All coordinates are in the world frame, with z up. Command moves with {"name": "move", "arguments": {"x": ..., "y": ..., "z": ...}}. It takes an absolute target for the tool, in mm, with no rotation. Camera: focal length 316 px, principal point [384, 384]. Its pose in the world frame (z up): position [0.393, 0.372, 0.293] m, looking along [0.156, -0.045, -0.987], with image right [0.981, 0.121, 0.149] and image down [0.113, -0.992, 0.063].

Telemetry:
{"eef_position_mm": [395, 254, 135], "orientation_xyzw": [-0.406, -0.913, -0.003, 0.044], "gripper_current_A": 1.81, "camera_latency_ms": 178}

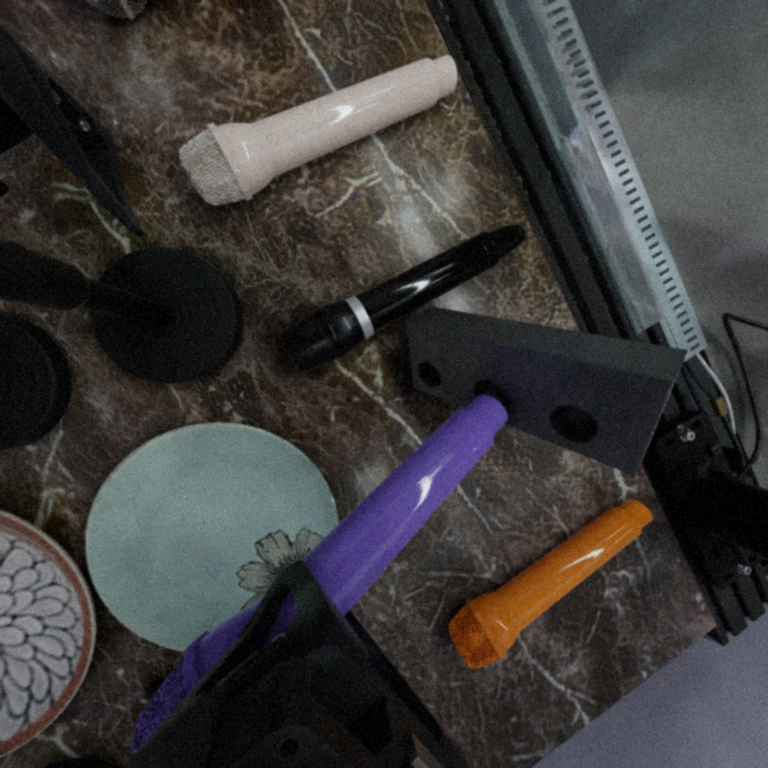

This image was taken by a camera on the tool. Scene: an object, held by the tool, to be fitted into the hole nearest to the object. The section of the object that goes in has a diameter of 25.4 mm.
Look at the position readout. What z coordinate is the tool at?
135 mm

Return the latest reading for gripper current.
1.81 A

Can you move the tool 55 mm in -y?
{"name": "move", "arguments": {"x": 395, "y": 199, "z": 135}}

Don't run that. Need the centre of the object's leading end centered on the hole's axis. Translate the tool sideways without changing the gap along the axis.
{"name": "move", "arguments": {"x": 390, "y": 258, "z": 132}}
